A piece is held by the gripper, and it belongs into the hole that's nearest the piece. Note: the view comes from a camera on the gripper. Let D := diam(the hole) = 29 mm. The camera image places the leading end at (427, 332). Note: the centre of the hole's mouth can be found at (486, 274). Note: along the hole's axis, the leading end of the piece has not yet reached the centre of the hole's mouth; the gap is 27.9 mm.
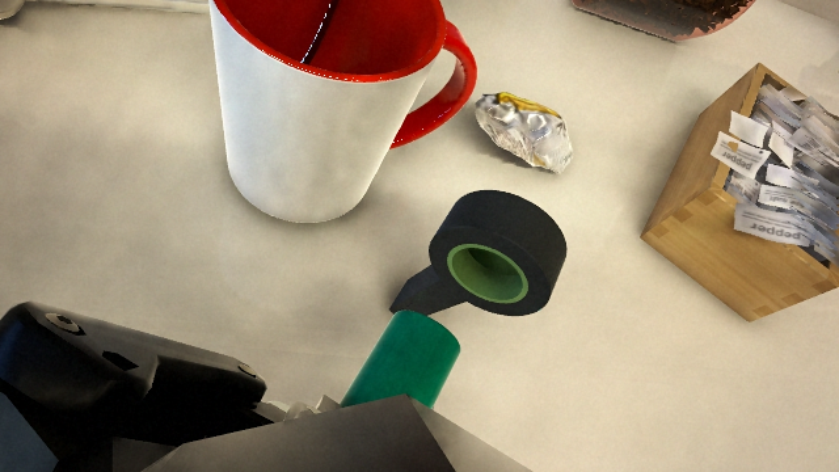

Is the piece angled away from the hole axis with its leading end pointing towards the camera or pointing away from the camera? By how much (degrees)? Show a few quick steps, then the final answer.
Leading end at (427, 332)
20 mm back along its center line: (401, 379)
If it were straight, that would be at (401, 378)
The difference has a component of 1.2 px away from the camera
At about 1.02 px/mm, that's 1.2 / 1.02 = 1.2 mm
Its back end leans asin(1.2 / 20) = 3° that way, so its leading end points towards the camera
=> Towards, 3°
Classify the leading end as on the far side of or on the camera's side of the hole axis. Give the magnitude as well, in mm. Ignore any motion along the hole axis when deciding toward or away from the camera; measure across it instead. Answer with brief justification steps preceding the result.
Leading end at (427, 332), hole at (486, 274)
Gap along the axis ≈ 27.9 mm
Pushed straight in, it lands at (457, 277)
Its miss has a component of 16.2 px away from the camera
Scale that way ≈ 1.41 px/mm
Offset = 16.2 / 1.41 = 11.5 mm
=> Far side, 11.5 mm
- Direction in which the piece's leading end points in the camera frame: [0.47, -0.72, 0.52]
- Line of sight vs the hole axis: 55°
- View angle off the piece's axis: 68°
